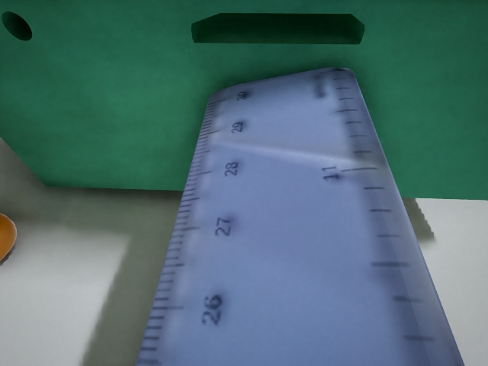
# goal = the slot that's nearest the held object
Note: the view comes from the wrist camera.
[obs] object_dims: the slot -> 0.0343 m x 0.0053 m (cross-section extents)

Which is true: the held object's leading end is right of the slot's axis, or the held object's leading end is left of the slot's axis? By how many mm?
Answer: Left, 1.6 mm
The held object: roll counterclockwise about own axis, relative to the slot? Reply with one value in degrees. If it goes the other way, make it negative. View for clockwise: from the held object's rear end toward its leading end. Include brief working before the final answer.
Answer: Across its leading end, its midline runs from [211, 92] to [345, 65]
Matched to the slot, that would run from [208, 77] to [342, 81]
So it's rolled about 14° counterclockwise
So: +14
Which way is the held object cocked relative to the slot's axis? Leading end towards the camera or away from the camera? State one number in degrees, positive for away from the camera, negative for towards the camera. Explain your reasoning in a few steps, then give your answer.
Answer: Leading end at [274, 79]
30 mm back along its center line: [274, 189]
If it were straight, that would be at [282, 179]
The difference has a component of 9.8 px away from the camera
At about 4.67 px/mm, that's 9.8 / 4.67 = 2.1 mm
Its rear end leans asin(2.1 / 30) = 4° that way, so its leading end points towards the camera
So: -4
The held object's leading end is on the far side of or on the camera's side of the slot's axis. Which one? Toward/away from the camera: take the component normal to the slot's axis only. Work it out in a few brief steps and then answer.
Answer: Leading end at [274, 79], slot at [276, 29]
Gap along the axis ≈ 2.1 mm
Pushed straight in, it lands at [273, 75]
Its miss has a component of 44.8 px away from the camera
Scale that way ≈ 4.95 px/mm
Offset = 44.8 / 4.95 = 9.1 mm
So: Far side
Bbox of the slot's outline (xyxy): [192, 12, 364, 44]
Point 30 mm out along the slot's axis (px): [288, 113]
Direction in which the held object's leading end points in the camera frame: [0.08, -0.79, 0.61]
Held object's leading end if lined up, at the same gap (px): [277, 32]
